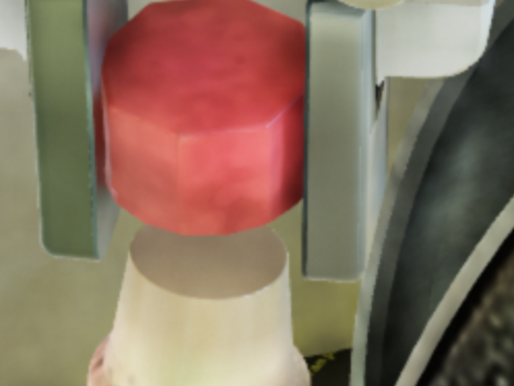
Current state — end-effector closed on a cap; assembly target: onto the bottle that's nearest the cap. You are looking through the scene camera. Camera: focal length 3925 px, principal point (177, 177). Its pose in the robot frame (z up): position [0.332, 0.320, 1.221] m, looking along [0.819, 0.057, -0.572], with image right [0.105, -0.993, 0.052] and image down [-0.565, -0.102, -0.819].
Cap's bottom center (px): (209, 161)
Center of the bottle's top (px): (209, 252)
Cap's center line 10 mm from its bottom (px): (207, 93)
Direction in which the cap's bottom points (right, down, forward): [0.03, 0.75, 0.66]
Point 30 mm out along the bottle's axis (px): (224, 31)
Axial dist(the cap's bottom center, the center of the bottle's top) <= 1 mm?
No
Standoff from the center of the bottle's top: 14.1 mm
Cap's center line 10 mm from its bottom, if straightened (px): (215, 87)
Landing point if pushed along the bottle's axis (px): (202, 263)
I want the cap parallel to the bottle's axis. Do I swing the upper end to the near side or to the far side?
Far side
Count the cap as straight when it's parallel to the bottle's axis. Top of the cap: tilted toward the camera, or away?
Toward
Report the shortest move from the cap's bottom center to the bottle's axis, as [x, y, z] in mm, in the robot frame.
[2.4, -0.5, 0.0]
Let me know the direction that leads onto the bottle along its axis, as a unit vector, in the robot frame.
[0.00, 0.00, -1.00]
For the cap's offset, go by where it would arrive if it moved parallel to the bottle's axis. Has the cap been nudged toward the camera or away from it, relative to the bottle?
Toward it
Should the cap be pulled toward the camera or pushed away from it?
pushed
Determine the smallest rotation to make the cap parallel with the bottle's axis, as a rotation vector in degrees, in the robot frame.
[4, 7, 0]
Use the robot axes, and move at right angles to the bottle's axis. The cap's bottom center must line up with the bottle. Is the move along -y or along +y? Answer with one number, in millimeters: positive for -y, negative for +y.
0.5
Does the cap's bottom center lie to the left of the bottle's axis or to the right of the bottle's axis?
Left
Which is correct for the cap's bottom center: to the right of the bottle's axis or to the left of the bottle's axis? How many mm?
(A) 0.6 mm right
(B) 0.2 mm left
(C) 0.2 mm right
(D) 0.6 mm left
D
